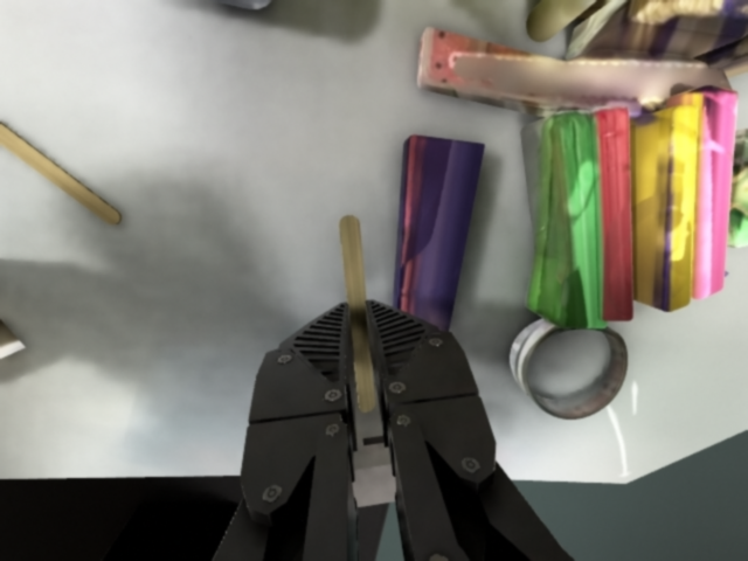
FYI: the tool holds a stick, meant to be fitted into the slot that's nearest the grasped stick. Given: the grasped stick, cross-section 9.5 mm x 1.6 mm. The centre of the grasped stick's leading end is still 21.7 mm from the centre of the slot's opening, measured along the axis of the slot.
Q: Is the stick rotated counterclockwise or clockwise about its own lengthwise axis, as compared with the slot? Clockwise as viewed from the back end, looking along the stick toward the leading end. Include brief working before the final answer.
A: Across its leading end, its midline runs from [361, 412] to [373, 408]
Matched to the slot, that would run from [361, 411] to [373, 410]
So it's rolled about 14° counterclockwise
So: Counterclockwise
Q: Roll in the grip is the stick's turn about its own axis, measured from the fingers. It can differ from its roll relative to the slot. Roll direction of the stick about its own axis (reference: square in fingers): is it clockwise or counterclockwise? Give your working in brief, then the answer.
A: Across its leading end, its midline runs from [361, 412] to [373, 408]
Square in the fingers, that would run from [361, 411] to [373, 410]
So it's rolled about 14° counterclockwise
So: Counterclockwise
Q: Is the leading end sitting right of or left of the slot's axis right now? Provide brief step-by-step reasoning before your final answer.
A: Leading end at [367, 410], slot at [373, 440]
Gap along the axis ≈ 21.7 mm
Pushed straight in, it lands at [371, 440]
Its miss has a component of 2.6 px left
Scale that way ≈ 1.68 px/mm
Offset = 2.6 / 1.68 = 1.5 mm
So: Left
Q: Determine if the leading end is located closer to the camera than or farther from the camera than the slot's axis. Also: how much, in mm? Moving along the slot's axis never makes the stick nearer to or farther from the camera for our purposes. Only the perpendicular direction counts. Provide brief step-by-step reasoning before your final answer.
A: Leading end at [367, 410], slot at [373, 440]
Gap along the axis ≈ 21.7 mm
Pushed straight in, it lands at [371, 440]
Its miss has a component of 0.6 px farther from the camera
Scale that way ≈ 1.4 px/mm
Offset = 0.6 / 1.4 = 0.4 mm
So: Farther, 0.4 mm
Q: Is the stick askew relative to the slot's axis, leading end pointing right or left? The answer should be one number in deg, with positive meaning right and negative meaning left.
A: -1
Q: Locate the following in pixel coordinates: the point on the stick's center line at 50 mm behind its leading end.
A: [360, 333]
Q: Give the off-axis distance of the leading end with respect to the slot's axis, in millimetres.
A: 1.6 mm
